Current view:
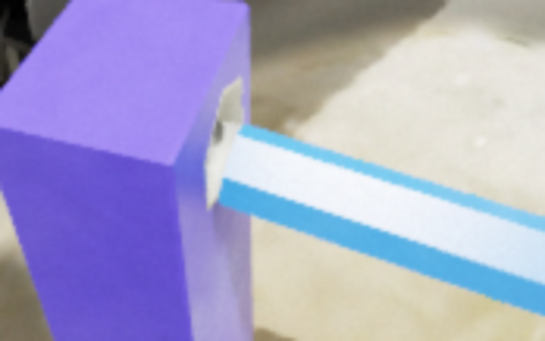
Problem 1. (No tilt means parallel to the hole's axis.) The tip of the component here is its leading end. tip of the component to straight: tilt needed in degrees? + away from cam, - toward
+6°
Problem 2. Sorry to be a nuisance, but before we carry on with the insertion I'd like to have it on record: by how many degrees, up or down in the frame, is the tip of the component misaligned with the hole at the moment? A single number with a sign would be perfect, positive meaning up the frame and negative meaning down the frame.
+6°
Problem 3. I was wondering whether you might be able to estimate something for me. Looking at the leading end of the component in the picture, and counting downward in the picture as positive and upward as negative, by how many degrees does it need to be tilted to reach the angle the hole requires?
+6°
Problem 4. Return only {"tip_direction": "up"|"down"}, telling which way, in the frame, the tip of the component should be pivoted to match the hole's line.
{"tip_direction": "down"}
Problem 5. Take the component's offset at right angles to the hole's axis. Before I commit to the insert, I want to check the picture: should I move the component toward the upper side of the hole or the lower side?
Move it toward the upper side in the picture.
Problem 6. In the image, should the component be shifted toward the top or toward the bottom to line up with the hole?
Toward the top
